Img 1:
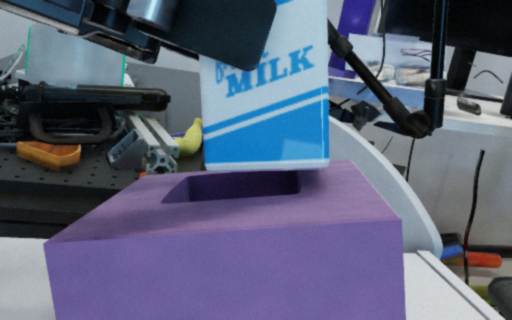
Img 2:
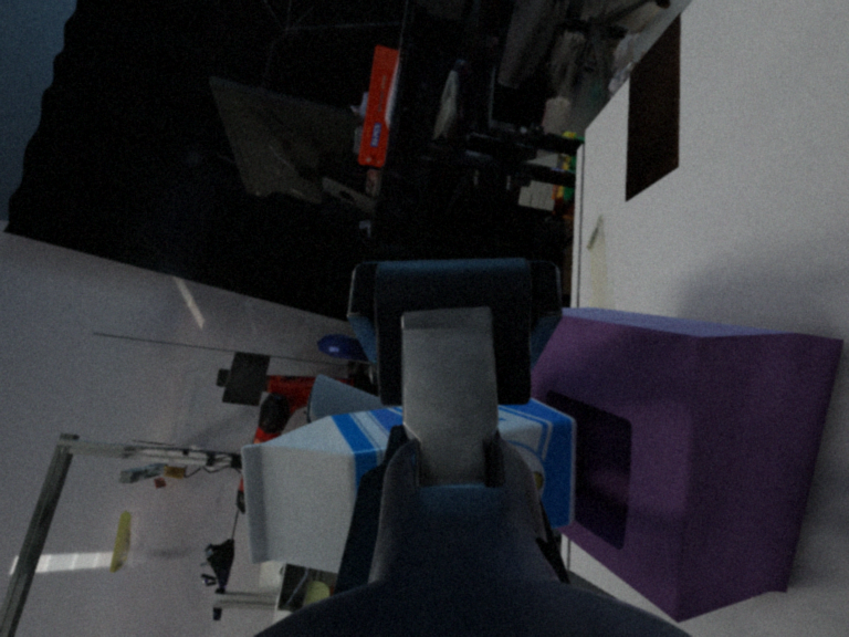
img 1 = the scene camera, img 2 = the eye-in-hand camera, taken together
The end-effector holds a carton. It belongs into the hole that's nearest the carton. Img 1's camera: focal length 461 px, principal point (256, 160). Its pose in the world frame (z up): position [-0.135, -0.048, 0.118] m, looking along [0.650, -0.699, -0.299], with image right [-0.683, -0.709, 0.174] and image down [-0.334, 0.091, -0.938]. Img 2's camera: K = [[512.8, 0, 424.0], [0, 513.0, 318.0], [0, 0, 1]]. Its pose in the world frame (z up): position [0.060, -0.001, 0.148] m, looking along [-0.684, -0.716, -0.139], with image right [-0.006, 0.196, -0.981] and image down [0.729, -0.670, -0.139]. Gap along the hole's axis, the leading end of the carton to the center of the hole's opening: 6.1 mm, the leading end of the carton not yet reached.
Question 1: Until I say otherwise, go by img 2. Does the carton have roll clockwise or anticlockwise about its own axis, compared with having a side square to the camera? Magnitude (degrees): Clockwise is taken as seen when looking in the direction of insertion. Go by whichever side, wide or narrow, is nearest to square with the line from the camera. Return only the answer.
26° clockwise

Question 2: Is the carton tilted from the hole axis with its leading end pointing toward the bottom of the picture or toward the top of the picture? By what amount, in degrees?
2° up

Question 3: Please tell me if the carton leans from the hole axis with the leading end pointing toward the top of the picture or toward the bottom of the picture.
Up

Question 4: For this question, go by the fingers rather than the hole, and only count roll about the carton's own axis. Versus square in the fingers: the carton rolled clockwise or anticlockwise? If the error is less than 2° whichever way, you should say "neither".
Clockwise

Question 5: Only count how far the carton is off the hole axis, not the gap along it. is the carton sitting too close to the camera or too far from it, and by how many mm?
too far from the camera, 10.9 mm

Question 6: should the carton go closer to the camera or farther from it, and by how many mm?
closer to the camera, 10.9 mm

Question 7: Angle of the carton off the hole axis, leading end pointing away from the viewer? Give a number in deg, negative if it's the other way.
-4

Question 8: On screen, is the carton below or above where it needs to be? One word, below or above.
above
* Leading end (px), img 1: (269, 164)
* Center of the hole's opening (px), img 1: (236, 183)
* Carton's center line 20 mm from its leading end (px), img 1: (267, 106)
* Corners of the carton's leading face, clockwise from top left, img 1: (204, 173), (222, 159), (321, 156), (329, 169)
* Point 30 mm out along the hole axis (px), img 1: (227, 98)
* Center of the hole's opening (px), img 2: (581, 463)
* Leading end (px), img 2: (546, 452)
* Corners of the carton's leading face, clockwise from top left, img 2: (519, 390), (579, 418), (577, 524), (519, 478)
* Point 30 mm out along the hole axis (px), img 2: (509, 475)
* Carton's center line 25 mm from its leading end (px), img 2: (486, 463)
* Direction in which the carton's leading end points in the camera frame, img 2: [0.94, -0.07, 0.34]
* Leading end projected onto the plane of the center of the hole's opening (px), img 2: (559, 450)
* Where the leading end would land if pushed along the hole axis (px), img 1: (270, 181)
